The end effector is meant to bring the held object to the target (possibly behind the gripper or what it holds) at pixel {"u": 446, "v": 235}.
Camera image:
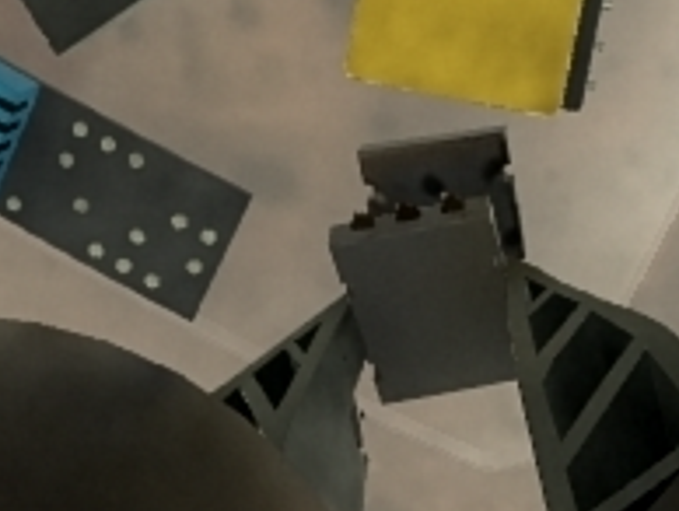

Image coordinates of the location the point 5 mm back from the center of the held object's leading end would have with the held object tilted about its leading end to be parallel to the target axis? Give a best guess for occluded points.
[430, 306]
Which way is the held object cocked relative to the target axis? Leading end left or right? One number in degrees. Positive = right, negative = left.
-8
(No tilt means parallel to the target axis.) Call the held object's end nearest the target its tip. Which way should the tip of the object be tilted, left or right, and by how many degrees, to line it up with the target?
Right, 8 degrees
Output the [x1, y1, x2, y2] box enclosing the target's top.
[355, 130, 535, 334]
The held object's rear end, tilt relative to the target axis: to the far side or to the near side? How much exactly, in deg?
14° to the far side
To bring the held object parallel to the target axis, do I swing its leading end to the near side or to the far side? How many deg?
14° to the far side
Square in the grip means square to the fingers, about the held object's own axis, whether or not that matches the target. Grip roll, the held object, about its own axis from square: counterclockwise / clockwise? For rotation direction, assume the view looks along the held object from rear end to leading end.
Clockwise
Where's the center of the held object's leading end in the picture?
[433, 293]
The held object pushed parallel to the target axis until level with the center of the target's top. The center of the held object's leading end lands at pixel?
[438, 272]
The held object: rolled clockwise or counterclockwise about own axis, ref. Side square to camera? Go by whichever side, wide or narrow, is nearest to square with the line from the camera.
Counterclockwise
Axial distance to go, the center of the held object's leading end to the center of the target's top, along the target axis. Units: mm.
9 mm
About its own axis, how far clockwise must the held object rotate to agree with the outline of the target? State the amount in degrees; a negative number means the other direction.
4
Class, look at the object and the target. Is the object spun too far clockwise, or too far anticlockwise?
anticlockwise
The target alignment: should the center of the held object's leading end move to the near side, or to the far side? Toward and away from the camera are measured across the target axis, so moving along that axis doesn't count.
Near side
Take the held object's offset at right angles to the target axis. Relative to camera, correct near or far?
Near
